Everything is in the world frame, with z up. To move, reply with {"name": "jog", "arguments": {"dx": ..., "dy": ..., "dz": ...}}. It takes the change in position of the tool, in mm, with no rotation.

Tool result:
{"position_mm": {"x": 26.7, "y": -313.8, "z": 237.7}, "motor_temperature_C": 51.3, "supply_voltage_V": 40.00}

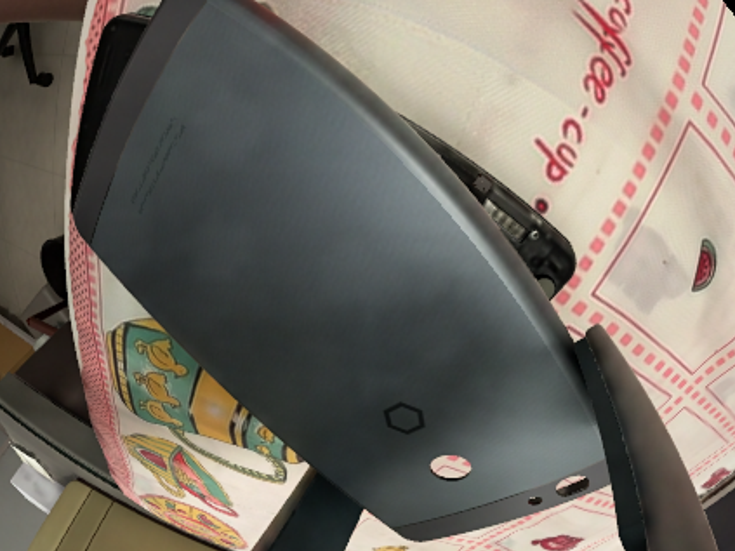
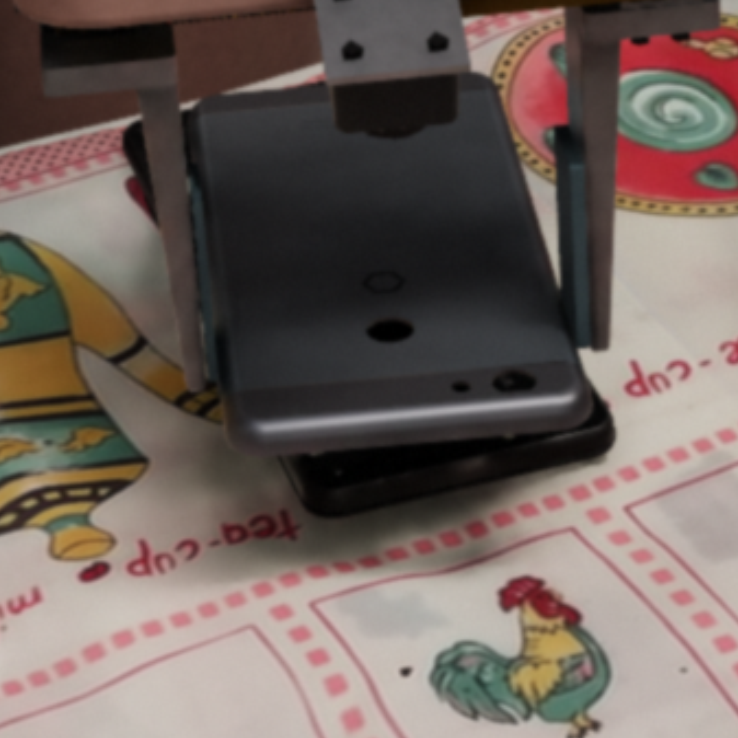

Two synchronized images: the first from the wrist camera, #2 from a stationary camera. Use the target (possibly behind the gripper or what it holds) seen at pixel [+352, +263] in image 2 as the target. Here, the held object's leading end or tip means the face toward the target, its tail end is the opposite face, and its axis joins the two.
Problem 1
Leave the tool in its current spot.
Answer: {"name": "jog", "arguments": {"dx": 0.0, "dy": 0.0, "dz": 0.0}}
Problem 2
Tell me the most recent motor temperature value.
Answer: 51.3 C
